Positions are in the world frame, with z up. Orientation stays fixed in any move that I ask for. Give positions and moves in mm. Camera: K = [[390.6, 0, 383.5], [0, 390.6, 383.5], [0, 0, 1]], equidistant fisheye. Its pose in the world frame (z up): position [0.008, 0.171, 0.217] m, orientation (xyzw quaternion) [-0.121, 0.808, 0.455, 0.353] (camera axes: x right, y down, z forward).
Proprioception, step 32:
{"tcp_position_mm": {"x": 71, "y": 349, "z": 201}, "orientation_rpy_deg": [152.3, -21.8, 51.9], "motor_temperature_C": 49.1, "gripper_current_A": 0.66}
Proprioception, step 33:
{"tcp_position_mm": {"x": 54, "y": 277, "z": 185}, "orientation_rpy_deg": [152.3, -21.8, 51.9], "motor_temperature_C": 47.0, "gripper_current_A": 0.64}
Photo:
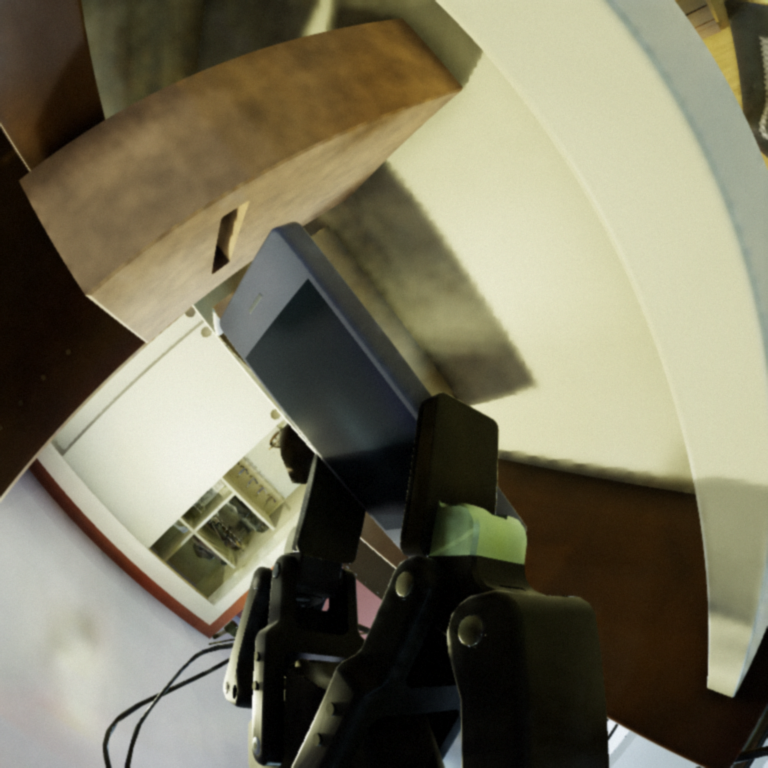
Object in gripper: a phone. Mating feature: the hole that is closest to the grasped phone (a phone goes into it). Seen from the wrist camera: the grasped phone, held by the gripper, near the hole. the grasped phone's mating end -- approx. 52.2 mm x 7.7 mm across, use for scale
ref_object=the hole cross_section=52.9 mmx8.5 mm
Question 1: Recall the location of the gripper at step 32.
{"x": 71, "y": 349, "z": 201}
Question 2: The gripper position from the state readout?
{"x": 54, "y": 277, "z": 185}
